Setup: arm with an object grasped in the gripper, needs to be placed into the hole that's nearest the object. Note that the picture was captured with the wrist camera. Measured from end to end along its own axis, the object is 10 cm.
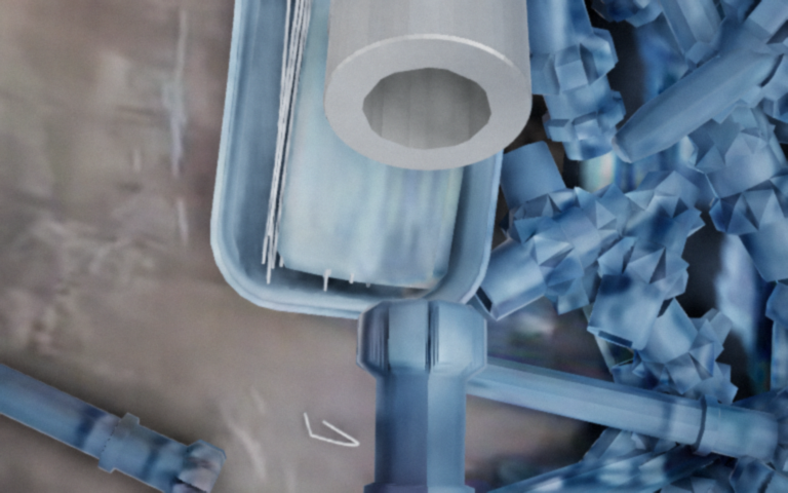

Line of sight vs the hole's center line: 51°
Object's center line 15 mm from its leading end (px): [420, 417]
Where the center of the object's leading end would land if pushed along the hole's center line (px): [426, 110]
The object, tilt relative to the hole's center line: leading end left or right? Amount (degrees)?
0°
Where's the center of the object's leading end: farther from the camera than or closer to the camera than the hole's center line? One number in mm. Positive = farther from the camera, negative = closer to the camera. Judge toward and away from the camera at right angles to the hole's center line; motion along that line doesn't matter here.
-0.3
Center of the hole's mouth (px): [426, 111]
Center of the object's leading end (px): [422, 308]
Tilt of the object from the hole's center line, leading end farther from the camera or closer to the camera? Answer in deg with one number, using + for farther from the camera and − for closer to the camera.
-15
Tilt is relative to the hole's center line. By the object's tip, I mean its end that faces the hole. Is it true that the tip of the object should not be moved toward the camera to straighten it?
Yes
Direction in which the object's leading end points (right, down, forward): [0.03, -0.97, 0.25]
